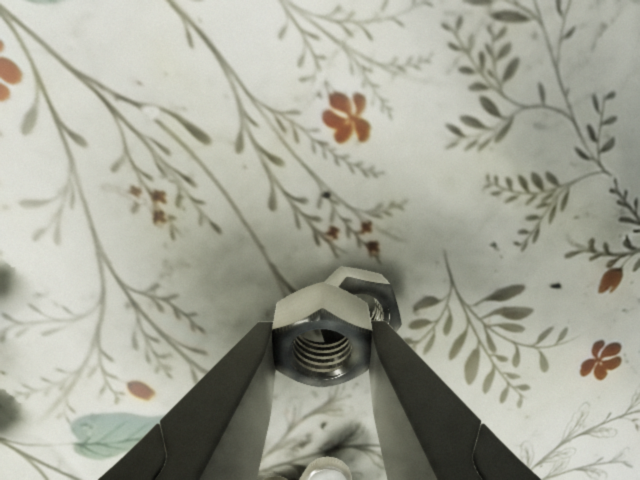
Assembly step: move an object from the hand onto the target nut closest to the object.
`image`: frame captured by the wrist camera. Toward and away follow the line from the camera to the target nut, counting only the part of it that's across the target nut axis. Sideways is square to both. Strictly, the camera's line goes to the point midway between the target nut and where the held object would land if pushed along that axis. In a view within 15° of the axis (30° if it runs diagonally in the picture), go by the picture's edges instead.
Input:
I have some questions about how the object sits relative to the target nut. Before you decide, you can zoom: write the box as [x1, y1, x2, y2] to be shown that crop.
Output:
[200, 170, 450, 420]
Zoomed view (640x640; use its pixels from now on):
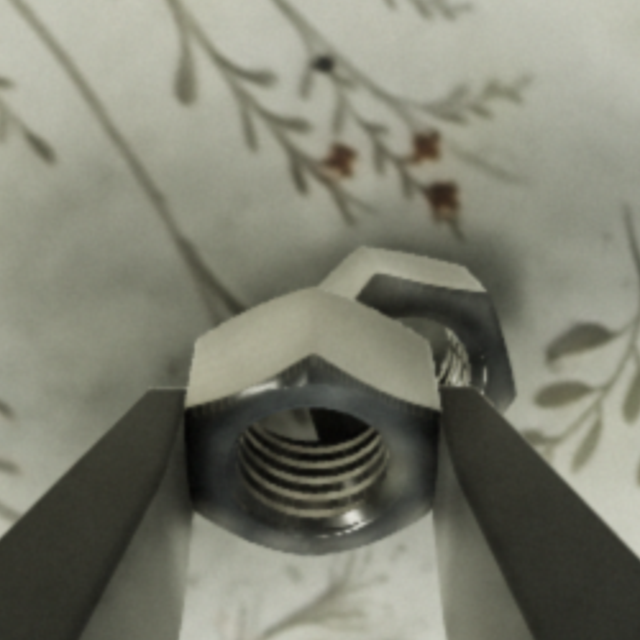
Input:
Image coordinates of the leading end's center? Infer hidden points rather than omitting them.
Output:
(312, 382)
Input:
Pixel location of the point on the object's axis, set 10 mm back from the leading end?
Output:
(312, 457)
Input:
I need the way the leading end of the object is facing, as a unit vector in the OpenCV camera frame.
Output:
[0.01, -0.49, 0.87]
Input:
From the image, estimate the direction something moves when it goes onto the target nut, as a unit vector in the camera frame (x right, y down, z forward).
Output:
[-0.13, -0.22, 0.97]
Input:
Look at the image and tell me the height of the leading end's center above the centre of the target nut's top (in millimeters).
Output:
4 mm
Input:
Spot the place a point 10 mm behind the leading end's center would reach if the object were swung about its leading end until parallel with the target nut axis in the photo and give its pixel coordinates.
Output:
(327, 430)
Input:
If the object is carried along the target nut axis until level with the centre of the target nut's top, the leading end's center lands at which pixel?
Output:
(307, 365)
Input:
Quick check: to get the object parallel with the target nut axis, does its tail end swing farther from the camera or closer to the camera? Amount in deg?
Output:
Closer, 13°
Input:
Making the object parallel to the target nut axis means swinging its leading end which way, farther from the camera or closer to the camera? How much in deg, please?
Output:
Farther, 13°
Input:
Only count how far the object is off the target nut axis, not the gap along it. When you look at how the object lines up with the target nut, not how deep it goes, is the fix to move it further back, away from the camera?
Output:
Yes
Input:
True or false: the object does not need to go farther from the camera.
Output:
False
